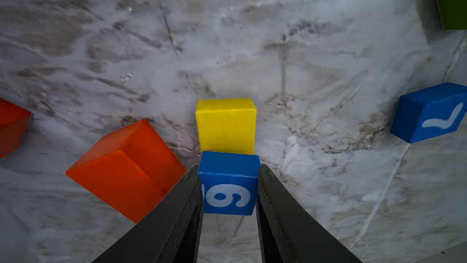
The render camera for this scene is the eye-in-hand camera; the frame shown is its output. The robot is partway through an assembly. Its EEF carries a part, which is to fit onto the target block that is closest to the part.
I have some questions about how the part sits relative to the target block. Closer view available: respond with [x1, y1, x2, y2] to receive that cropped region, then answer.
[100, 60, 270, 230]
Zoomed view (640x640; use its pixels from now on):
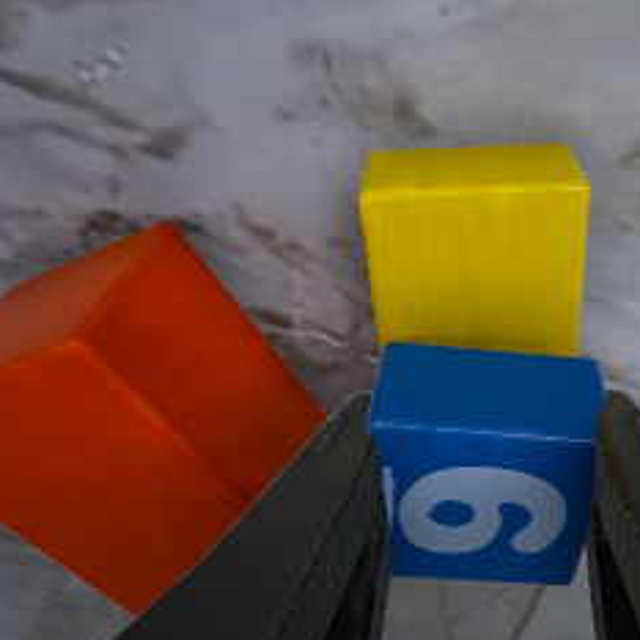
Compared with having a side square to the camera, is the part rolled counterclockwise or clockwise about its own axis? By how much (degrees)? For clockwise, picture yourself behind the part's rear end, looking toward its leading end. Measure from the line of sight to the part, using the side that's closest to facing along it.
Clockwise, 6.3°
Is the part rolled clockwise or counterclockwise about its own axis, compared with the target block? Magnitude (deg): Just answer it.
Clockwise, 7.7°
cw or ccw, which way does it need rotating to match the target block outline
ccw
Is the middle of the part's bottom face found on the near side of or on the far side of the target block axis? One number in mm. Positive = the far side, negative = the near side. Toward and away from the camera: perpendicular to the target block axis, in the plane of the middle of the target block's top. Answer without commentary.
18.3
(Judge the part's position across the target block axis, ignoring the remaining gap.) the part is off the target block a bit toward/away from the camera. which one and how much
away, 18.3 mm
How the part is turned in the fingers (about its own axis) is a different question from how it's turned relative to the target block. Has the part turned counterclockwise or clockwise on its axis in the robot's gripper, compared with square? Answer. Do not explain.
Clockwise
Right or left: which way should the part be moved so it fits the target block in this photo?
right
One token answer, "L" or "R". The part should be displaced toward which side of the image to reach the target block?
R
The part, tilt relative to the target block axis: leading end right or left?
Right
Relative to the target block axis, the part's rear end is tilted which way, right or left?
Left
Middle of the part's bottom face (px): [481, 423]
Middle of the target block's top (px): [479, 287]
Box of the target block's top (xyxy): [356, 183, 593, 376]
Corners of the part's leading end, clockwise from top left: [383, 335], [600, 354], [561, 496], [377, 483]
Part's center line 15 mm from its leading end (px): [481, 516]
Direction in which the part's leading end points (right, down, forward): [-0.03, -0.52, 0.85]
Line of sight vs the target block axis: 33.4°
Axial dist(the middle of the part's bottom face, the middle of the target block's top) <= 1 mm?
No
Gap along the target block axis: 6.7 mm
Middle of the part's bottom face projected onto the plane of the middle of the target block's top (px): [477, 390]
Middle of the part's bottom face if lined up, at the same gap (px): [483, 316]
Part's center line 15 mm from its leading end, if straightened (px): [491, 516]
